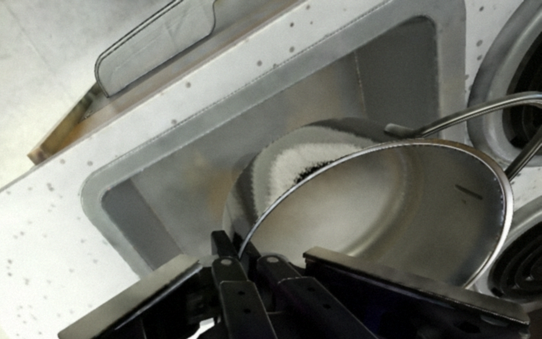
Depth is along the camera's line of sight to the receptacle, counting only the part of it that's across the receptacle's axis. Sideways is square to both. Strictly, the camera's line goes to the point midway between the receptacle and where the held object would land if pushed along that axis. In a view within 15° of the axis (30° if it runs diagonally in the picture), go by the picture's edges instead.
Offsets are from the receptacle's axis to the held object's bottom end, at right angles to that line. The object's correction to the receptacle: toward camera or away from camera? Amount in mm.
Away from camera, 7.6 mm.

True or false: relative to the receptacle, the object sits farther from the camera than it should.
False

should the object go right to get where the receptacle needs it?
no

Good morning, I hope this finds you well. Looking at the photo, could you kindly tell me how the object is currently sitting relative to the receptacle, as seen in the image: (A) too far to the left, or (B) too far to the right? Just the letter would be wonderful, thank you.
B
